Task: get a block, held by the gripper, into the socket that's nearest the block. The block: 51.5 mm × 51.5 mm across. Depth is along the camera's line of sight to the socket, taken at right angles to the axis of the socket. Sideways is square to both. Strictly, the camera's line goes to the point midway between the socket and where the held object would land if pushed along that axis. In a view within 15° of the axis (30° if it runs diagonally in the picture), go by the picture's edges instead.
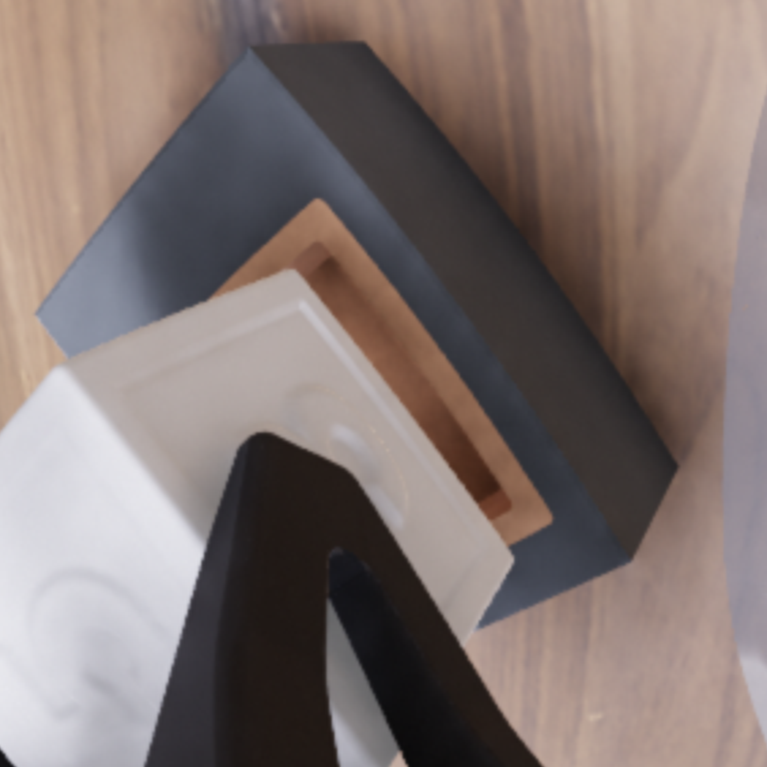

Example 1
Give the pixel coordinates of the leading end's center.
(289, 498)
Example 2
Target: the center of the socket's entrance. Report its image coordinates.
(314, 446)
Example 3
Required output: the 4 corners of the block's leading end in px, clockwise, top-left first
(99, 453), (296, 264), (519, 557), (282, 687)
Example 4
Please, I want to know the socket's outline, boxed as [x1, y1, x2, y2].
[145, 235, 517, 619]
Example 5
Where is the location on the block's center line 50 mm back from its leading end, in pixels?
(90, 668)
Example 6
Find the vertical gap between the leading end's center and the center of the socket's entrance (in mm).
31.3 mm
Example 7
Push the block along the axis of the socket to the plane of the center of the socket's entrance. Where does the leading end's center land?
(382, 425)
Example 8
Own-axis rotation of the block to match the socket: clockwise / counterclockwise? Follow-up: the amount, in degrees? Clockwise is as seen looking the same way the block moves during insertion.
Clockwise, 1 degree
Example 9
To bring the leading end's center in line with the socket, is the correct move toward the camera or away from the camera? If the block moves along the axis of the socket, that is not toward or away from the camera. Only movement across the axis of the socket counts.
Away
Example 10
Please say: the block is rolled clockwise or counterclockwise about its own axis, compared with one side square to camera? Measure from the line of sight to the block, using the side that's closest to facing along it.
Clockwise
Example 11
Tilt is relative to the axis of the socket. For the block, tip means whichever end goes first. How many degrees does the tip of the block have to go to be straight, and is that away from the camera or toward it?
6°, toward the camera
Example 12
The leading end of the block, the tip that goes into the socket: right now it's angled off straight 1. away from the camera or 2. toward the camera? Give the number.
1
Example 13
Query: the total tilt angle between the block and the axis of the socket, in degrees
7 degrees
